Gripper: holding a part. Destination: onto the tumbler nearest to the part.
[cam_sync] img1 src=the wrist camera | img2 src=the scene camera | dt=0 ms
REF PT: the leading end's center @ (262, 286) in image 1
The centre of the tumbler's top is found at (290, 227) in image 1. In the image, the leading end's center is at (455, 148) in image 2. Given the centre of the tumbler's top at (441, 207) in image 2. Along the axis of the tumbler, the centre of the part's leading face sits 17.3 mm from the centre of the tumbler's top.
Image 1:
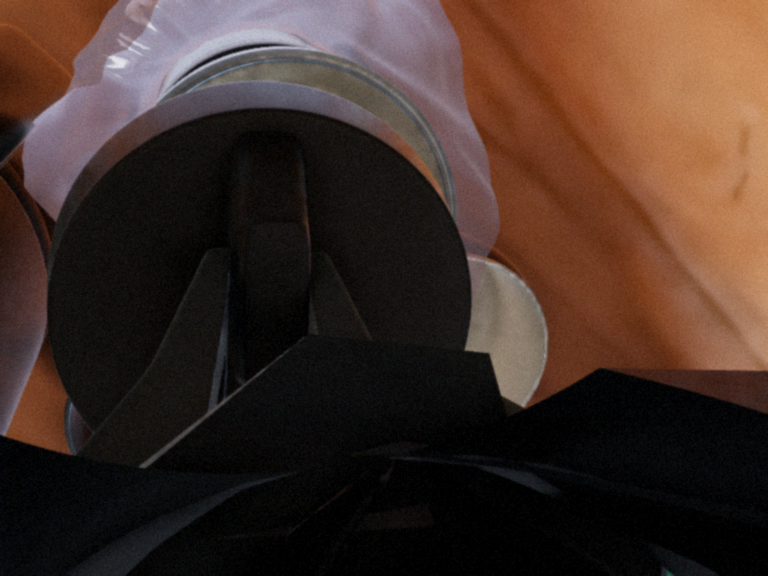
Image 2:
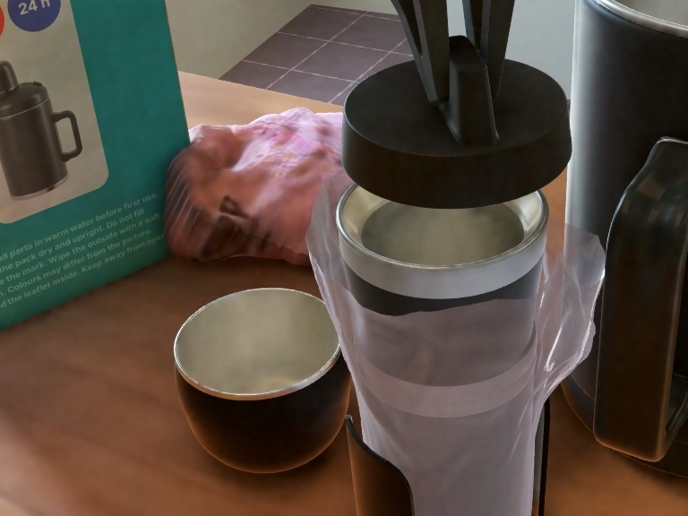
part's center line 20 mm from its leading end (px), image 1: (270, 327)
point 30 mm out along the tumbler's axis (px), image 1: (306, 275)
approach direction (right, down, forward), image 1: [-0.19, -0.33, 0.93]
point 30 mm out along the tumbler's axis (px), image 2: (438, 126)
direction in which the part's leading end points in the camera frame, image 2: [0.08, 0.82, 0.56]
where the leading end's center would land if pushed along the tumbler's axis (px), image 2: (456, 194)
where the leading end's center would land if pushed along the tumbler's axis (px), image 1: (256, 258)
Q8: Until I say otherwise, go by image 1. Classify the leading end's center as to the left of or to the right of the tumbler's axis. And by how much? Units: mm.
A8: 8.1 mm left
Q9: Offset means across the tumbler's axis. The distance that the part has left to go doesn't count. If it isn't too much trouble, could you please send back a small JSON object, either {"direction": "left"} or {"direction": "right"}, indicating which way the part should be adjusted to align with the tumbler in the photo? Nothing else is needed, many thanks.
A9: {"direction": "right"}
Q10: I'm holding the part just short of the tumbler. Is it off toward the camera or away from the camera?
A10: It's off away from the camera.
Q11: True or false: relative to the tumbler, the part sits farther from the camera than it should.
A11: True
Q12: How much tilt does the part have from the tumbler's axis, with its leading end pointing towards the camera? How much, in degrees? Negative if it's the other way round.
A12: 0
